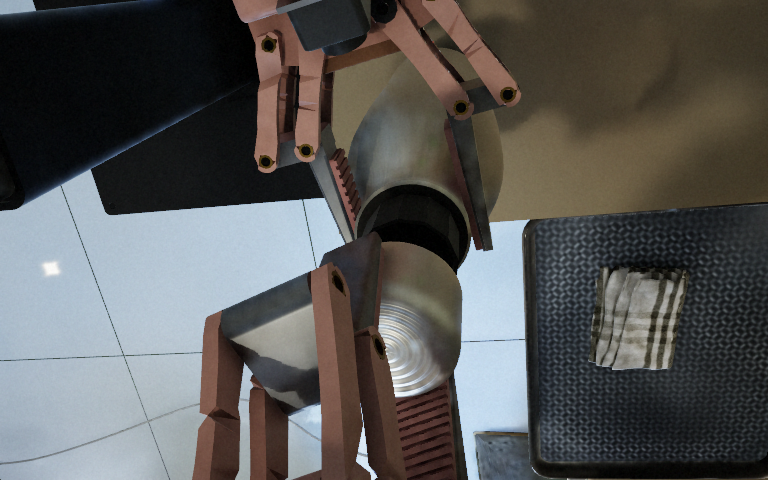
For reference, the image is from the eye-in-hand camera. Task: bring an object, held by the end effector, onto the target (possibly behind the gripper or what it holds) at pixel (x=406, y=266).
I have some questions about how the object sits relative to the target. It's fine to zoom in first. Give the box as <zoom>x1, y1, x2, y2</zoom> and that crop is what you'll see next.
<zoom>290, 150, 530, 390</zoom>
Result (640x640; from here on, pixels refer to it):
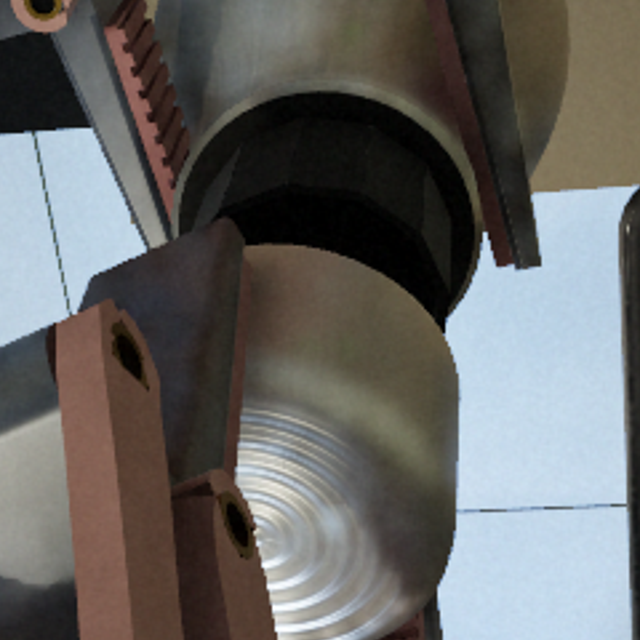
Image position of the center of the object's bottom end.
(294, 381)
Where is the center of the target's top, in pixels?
(309, 311)
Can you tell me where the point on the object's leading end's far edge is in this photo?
(272, 502)
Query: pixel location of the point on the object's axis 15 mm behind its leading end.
(274, 454)
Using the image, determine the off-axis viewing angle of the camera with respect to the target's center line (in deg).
28
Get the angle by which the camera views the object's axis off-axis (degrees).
39
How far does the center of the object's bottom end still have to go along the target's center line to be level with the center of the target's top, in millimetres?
17.6 mm
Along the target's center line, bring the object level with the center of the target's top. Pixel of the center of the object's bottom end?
(305, 321)
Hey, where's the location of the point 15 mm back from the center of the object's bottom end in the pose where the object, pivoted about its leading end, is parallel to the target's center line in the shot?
(282, 441)
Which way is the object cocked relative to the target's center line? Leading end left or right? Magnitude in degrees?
3 degrees right
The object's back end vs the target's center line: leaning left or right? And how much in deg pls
3 degrees left
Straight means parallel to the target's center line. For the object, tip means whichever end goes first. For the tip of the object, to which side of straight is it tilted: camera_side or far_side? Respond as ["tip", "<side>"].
["tip", "camera_side"]
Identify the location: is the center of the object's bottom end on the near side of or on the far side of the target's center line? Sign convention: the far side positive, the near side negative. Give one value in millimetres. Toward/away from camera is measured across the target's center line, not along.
1.8
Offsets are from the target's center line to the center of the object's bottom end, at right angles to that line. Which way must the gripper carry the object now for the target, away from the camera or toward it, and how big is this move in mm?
Toward the camera, 1.8 mm.
